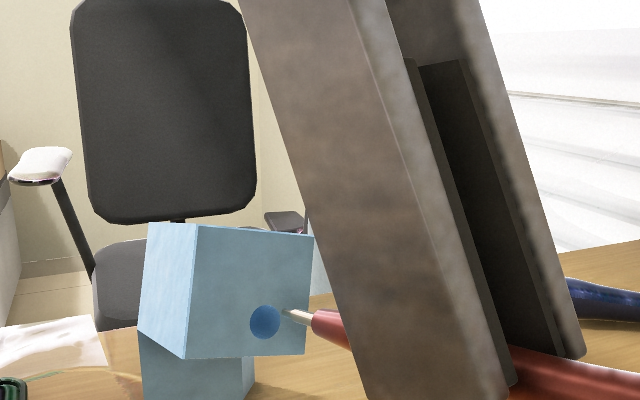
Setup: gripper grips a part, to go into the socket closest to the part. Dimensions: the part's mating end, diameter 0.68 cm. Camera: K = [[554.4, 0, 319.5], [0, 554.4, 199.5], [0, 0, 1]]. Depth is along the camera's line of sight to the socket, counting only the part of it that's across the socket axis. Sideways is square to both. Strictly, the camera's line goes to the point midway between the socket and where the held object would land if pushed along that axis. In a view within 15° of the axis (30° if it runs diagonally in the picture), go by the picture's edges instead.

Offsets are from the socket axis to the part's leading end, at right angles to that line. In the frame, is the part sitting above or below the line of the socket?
Above
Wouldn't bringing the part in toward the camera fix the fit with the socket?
Yes
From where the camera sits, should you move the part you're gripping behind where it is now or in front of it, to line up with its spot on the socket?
In front
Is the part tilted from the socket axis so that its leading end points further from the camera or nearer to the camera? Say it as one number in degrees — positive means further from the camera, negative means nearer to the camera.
-1.1
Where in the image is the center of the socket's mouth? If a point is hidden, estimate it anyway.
[265, 322]
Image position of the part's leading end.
[281, 311]
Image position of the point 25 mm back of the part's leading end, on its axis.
[336, 326]
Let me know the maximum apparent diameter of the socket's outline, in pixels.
35
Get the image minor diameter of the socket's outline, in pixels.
30
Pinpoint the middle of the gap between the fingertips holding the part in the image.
[470, 374]
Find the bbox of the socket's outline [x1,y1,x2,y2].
[249, 304, 280, 339]
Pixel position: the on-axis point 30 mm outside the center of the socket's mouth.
[328, 344]
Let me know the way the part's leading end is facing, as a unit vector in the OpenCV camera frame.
[-0.56, 0.03, 0.83]
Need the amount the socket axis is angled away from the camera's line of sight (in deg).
28.8
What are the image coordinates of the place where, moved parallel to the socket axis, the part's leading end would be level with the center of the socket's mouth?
[278, 310]
